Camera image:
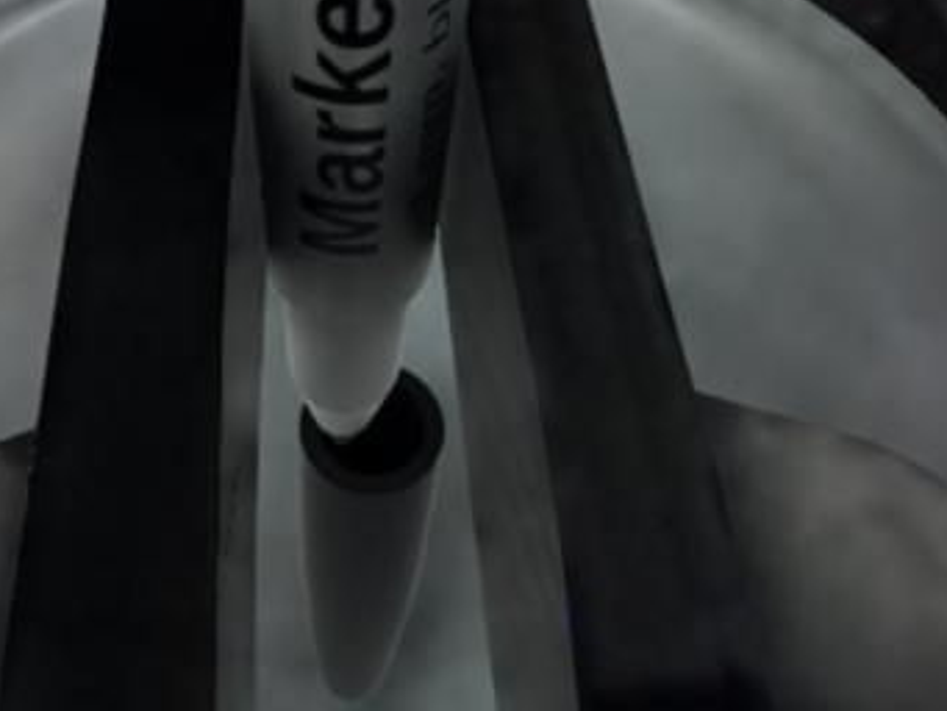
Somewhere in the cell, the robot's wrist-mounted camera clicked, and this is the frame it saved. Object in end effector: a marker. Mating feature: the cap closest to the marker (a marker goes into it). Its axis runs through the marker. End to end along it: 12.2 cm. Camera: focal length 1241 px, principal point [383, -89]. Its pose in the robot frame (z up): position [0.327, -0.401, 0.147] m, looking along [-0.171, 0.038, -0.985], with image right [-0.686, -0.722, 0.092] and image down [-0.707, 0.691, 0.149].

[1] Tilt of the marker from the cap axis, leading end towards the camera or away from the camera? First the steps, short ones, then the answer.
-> If it were straight, the marker would be seen about 31° from end-on
It's seen about 19° from end-on
Its back end leans 31 - 19 = 12° towards the camera, so its leading end points away from the camera
So: Away
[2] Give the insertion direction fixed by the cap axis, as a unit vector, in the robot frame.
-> [-0.64, 0.62, -0.46]
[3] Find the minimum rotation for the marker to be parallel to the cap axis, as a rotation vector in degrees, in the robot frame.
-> [9, 8, -2]
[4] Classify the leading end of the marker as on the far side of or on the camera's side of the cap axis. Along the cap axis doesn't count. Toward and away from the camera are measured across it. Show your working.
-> Leading end at [342, 437], cap at [372, 425]
Gap along the axis ≈ 3.8 mm
Pushed straight in, it lands at [340, 461]
Its miss has a component of 38.5 px towards the camera
Scale that way ≈ 10.68 px/mm
Offset = 38.5 / 10.68 = 3.6 mm
So: Camera's side
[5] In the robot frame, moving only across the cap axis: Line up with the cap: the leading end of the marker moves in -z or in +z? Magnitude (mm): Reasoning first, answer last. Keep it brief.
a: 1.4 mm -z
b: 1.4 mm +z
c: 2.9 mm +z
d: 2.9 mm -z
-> Move right ≈ 2.5 mm, along [-0.73, -0.67, 0.11]
Move away from the camera ≈ 3.6 mm, along [0.24, -0.41, -0.88]
z: 2.5 × 0.11 + 3.6 × -0.88 = -2.9 mm
So: d
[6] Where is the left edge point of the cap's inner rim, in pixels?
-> [319, 421]
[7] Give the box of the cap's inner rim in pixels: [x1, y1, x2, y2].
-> [319, 378, 424, 476]
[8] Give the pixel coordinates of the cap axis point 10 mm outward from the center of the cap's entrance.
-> [377, 358]
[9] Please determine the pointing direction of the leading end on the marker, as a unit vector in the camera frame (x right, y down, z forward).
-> [-0.04, 0.67, 0.74]
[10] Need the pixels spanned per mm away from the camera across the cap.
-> 10.4
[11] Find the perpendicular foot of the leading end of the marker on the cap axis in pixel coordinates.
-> [374, 401]
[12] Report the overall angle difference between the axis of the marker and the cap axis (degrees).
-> 12°
